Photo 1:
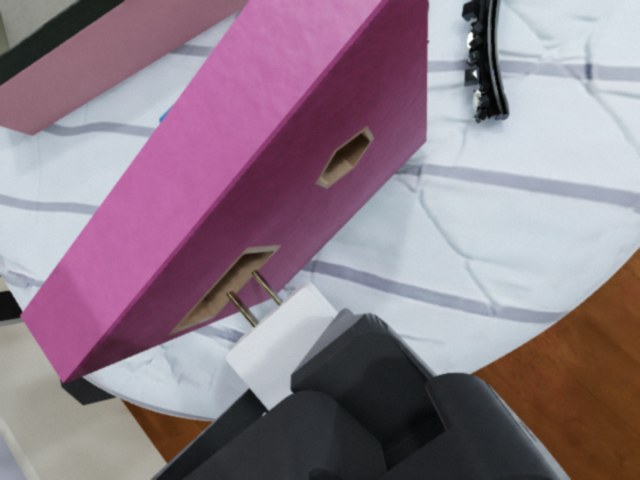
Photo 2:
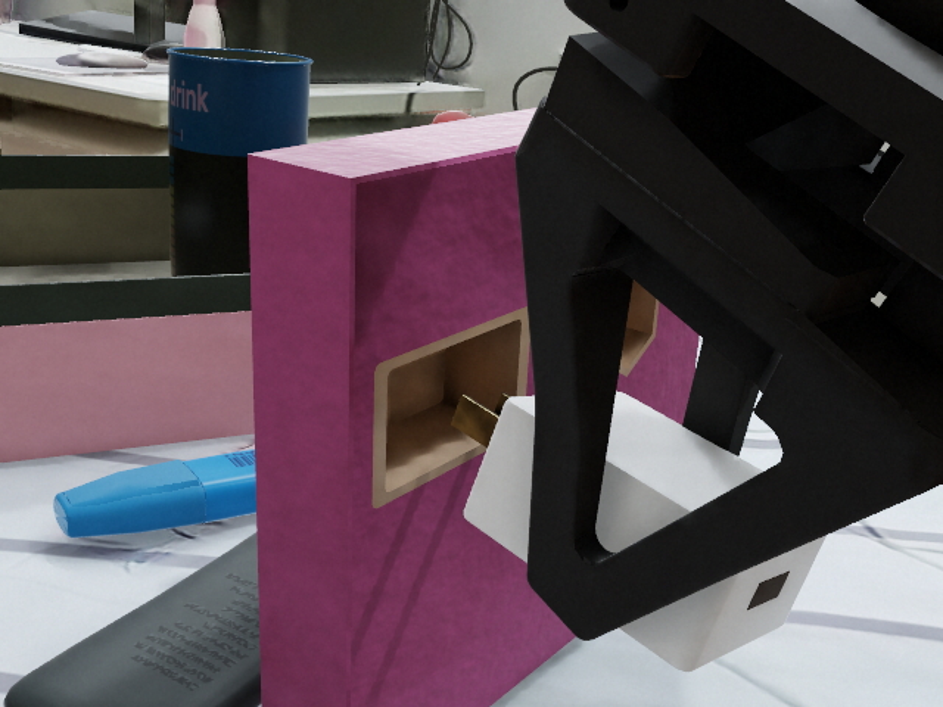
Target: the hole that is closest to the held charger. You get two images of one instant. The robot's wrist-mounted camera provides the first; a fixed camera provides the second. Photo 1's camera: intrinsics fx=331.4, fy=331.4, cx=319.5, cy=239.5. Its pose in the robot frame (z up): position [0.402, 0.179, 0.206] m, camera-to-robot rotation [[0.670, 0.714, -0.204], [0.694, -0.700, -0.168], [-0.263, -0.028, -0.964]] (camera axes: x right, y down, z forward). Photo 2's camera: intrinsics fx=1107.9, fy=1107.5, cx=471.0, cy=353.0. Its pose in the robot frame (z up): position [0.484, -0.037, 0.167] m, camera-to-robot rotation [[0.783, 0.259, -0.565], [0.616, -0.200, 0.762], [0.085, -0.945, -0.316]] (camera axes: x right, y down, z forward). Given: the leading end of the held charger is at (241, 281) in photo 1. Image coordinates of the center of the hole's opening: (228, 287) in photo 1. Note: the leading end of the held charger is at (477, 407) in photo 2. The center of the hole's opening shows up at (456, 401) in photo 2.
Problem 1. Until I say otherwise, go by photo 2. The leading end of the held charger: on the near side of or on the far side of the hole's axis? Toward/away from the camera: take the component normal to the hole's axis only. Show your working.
Photo 2: leading end at (477, 407), hole at (456, 401)
Photo 1: leading end at (241, 281), hole at (228, 287)
Let g be the gap along the axis, d the offset away from photo 2's camera, and s the offset downward in photo 2
s ≈ -0.3 mm
In photo 2 it looks 4.2 mm out along the axis: 0.83 g + 0.56 d = 4.2
In photo 1 it looks 5.2 mm across the axis (right is positive): 1.0 d + 0.03 s = 5.2
Solving: g = 1.5 mm, d = 5.2 mm
Final answer: far side
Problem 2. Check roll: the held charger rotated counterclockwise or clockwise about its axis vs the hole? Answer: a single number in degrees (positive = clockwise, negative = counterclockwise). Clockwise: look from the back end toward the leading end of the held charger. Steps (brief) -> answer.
Across its leading end, its midline runs from (471, 422) to (483, 392)
Matched to the hole, that would run from (474, 421) to (480, 393)
So it's rolled about 15° clockwise
Final answer: 15
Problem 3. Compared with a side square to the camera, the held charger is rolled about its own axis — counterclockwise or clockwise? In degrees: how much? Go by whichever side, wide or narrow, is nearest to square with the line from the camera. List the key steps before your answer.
Across its leading end, its midline runs from (471, 422) to (483, 392)
Square to the camera, that would run from (468, 422) to (486, 393)
So it's rolled about 21° counterclockwise
Final answer: 21° counterclockwise
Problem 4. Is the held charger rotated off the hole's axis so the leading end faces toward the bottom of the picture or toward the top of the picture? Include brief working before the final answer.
Leading end at (477, 407)
50 mm back along its center line: (691, 541)
If it were straight, that would be at (711, 493)
The difference has a component of 52.6 px toward the bottom of the picture
At about 5.96 px/mm, that's 52.6 / 5.96 = 8.8 mm
Its back end leans asin(8.8 / 50) = 10° that way, so its leading end points toward the top of the picture
Final answer: up
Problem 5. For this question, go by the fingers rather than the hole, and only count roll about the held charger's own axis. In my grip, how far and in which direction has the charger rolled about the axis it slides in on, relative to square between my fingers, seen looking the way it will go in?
10° clockwise
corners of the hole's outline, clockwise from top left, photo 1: (243, 253), (274, 250), (215, 313), (176, 328)
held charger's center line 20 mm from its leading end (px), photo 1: (274, 320)
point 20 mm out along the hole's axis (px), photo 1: (261, 327)
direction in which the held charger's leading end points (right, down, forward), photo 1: [-0.66, -0.75, 0.03]
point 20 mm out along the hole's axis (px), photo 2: (543, 433)
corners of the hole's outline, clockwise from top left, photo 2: (387, 371), (521, 317), (514, 427), (385, 494)
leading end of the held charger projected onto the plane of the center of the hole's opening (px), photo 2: (471, 405)
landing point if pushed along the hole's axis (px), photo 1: (238, 278)
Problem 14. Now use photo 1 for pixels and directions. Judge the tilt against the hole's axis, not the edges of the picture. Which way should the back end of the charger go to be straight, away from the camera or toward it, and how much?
Toward the camera, 10 degrees.
